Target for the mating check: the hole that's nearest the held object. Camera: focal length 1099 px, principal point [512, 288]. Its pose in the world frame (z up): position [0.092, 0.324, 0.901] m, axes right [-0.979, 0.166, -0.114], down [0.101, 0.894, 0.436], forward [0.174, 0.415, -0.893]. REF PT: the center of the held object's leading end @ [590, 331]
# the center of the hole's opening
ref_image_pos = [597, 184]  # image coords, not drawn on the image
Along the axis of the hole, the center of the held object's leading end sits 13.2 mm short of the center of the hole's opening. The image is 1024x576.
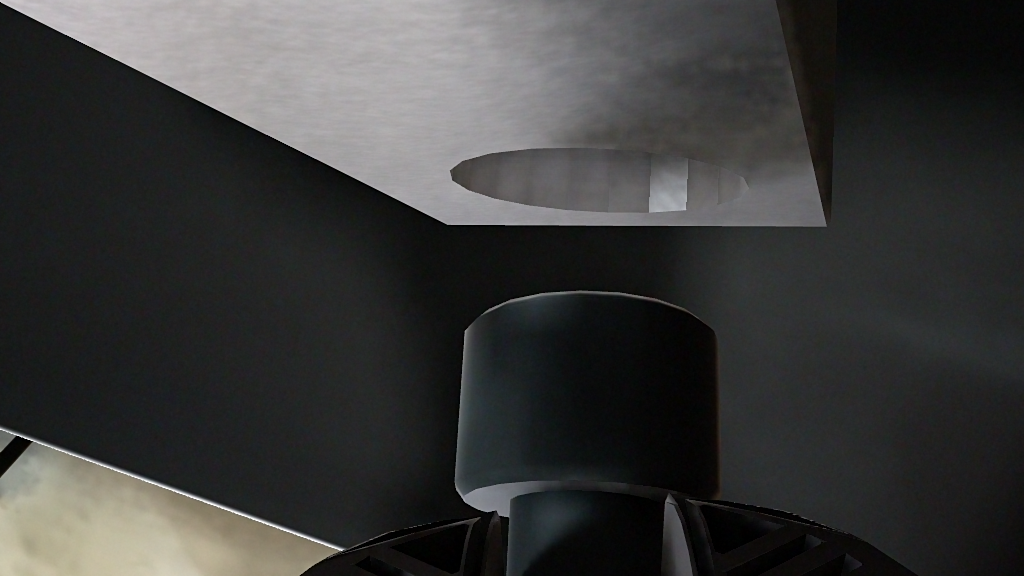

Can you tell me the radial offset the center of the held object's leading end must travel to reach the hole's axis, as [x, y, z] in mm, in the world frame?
[0.7, 2.6, -4.2]
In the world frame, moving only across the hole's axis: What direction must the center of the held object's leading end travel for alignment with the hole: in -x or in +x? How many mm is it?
+x, 1 mm
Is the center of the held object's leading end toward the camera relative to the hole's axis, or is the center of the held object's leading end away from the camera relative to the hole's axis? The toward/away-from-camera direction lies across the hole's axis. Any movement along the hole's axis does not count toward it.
Toward
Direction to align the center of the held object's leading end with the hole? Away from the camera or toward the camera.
Away
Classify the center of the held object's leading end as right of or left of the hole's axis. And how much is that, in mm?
0 mm
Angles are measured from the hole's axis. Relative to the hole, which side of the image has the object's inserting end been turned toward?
Left
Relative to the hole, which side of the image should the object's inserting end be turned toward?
Right
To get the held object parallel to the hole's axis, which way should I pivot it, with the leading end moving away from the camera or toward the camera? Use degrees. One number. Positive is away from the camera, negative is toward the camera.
-15
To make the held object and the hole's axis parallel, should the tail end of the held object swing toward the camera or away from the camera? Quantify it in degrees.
Away, 15°
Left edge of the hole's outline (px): [450, 177]
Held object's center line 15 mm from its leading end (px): [586, 518]
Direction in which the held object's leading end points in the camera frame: [0.05, -0.93, 0.36]
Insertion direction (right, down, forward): [0.06, -0.99, 0.11]
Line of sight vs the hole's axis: 78°
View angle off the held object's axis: 71°
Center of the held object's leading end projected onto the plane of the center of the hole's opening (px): [599, 171]
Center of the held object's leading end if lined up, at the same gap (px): [589, 336]
